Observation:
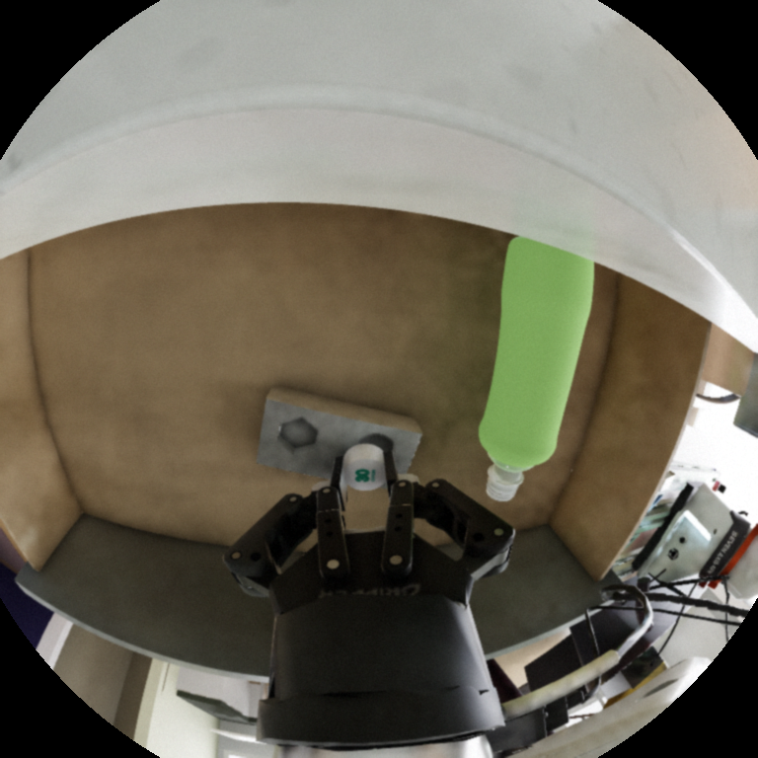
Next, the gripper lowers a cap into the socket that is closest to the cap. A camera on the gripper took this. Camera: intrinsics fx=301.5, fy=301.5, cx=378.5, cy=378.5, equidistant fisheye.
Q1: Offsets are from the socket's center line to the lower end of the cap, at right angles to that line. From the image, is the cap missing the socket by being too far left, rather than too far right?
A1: Yes
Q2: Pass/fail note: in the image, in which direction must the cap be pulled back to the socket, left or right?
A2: Right
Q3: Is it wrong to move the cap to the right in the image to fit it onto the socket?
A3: No
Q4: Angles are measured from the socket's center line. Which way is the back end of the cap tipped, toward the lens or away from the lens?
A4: Away from the lens
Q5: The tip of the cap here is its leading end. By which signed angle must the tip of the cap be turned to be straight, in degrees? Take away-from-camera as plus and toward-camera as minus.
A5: +6°
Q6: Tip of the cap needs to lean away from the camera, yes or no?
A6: Yes
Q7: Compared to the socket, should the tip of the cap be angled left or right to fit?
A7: Left.
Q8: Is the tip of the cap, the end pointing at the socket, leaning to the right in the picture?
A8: Yes
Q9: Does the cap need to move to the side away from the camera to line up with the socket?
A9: No
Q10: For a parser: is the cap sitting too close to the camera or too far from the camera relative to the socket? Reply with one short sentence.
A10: It is too far from the camera.
